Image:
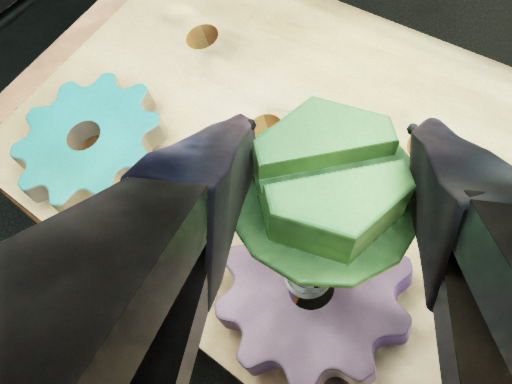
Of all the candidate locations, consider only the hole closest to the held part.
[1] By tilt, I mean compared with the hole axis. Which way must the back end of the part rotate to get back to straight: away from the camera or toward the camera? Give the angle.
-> Away from the camera, 5.8°
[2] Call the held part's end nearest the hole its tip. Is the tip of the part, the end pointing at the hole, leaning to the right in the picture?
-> No
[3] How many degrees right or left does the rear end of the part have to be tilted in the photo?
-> 10.3° left.
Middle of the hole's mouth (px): (311, 287)
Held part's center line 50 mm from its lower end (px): (324, 184)
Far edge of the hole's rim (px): (303, 267)
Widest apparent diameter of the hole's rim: 46 px
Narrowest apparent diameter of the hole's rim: 43 px
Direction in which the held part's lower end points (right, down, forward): [0.01, 0.46, 0.89]
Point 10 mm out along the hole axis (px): (306, 273)
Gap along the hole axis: 0.0079 m
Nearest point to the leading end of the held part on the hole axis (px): (307, 276)
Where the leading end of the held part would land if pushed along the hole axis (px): (309, 289)
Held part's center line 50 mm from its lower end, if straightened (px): (267, 176)
